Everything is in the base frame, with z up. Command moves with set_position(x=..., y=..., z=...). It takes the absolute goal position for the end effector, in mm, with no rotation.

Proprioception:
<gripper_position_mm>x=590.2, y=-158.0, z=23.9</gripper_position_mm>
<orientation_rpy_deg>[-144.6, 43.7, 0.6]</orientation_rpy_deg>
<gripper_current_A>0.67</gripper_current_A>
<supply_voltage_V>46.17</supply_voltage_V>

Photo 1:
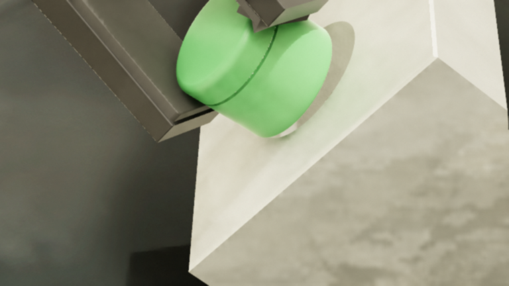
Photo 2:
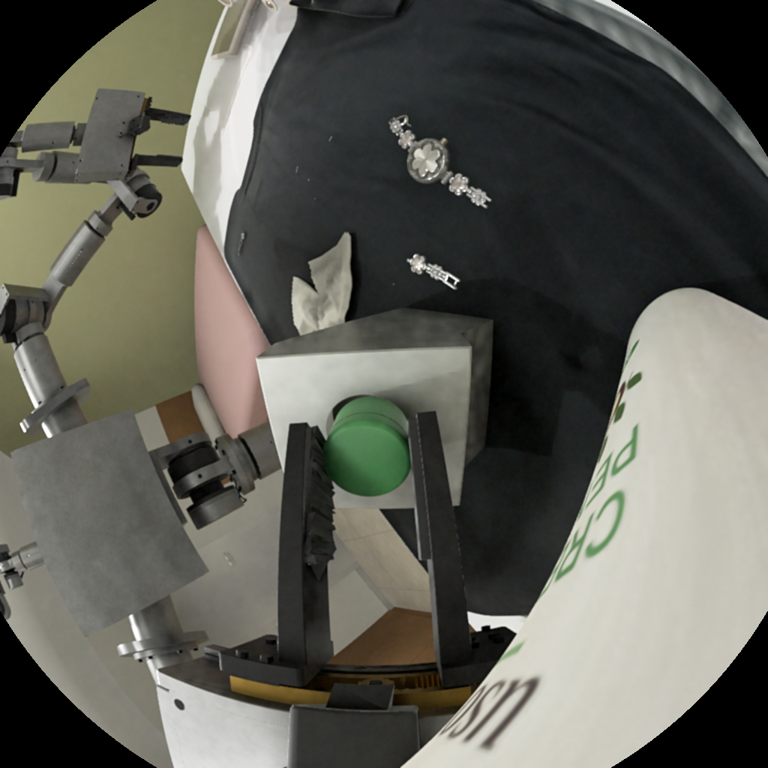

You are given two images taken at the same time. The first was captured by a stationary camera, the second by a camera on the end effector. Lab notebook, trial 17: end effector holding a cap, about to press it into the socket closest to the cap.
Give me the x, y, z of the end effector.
x=590.2, y=-158.0, z=23.9
